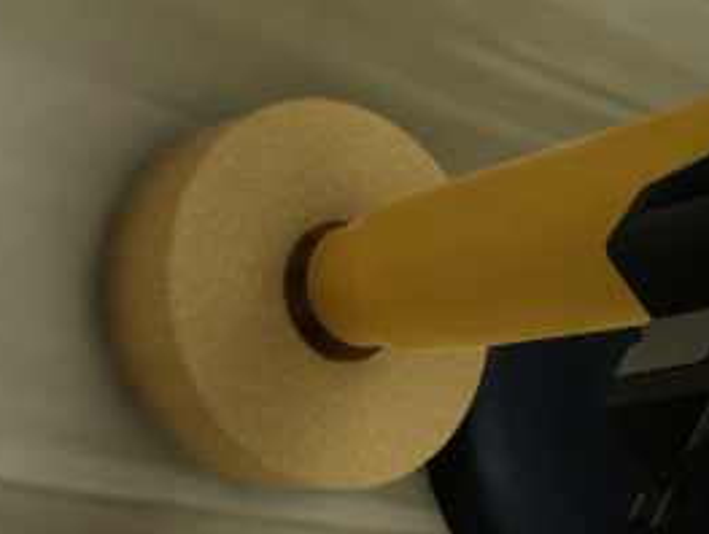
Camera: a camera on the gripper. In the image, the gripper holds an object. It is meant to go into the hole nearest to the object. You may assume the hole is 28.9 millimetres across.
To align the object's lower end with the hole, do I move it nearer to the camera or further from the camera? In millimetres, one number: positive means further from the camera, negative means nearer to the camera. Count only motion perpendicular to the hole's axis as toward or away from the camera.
-1.6

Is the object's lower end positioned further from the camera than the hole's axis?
yes

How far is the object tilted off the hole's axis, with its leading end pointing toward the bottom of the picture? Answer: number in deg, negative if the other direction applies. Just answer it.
1
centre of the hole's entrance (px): [343, 291]
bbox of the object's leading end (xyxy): [304, 226, 402, 347]
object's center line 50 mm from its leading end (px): [528, 249]
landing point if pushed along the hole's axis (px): [349, 287]
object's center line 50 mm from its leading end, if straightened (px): [528, 254]
